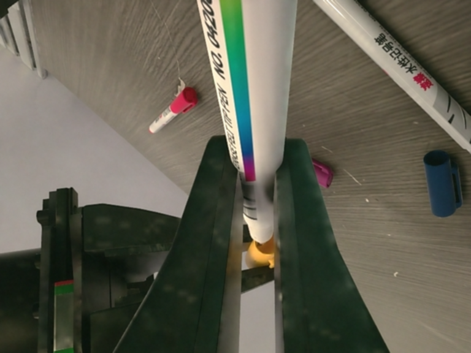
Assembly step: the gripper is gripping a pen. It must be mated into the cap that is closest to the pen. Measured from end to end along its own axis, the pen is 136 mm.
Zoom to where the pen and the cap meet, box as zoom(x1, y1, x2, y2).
zoom(210, 180, 310, 280)
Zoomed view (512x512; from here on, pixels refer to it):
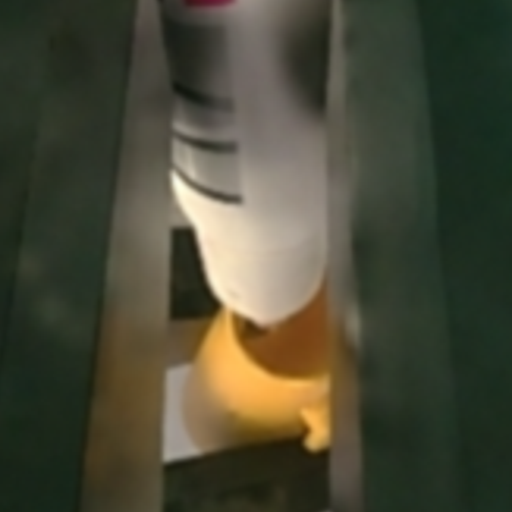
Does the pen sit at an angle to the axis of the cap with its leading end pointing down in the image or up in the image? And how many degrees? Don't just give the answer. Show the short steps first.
Leading end at (268, 316)
50 mm back along its center line: (254, 85)
If it were straight, that would be at (384, 98)
The difference has a component of 13.6 px up in the image
At about 18.95 px/mm, that's 13.6 / 18.95 = 0.7 mm
Its back end leans asin(0.7 / 50) = 1° that way, so its leading end points down in the image
Answer: 1° down
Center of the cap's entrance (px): (297, 315)
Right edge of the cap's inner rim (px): (356, 316)
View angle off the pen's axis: 13°
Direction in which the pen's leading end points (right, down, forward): [0.08, 0.40, 0.91]
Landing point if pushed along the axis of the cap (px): (266, 320)
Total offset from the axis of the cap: 2.4 mm
